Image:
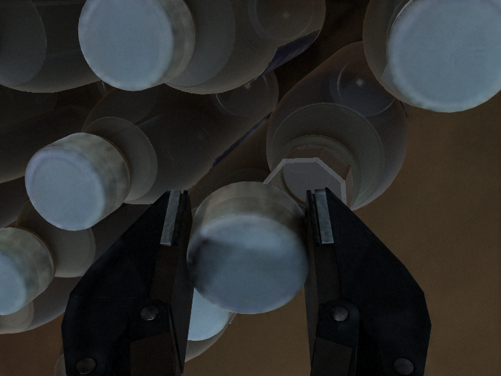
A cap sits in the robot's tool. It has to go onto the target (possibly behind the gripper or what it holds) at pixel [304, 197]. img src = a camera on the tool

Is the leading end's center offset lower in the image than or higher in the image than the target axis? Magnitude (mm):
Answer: Lower, 4.9 mm

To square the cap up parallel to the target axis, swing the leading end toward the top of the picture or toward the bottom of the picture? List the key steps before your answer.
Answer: Leading end at [249, 230]
10 mm back along its center line: [248, 251]
If it were straight, that would be at [238, 246]
The difference has a component of 4.3 px toward the bottom of the picture
At about 3.35 px/mm, that's 4.3 / 3.35 = 1.3 mm
Its rear end leans asin(1.3 / 10) = 7° that way, so its leading end points toward the top of the picture
So: Down

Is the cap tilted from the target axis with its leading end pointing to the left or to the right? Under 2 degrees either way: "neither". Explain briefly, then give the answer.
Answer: Leading end at [249, 230]
10 mm back along its center line: [248, 251]
If it were straight, that would be at [238, 246]
The difference has a component of 9.5 px to the right
At about 3.62 px/mm, that's 9.5 / 3.62 = 2.6 mm
Its rear end leans asin(2.6 / 10) = 15° that way, so its leading end points to the left
So: Left
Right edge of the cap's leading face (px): [307, 229]
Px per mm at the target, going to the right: 3.3
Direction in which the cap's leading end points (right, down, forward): [0.03, -0.48, 0.88]
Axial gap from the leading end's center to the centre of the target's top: 16.8 mm
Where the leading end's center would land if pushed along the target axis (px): [265, 208]
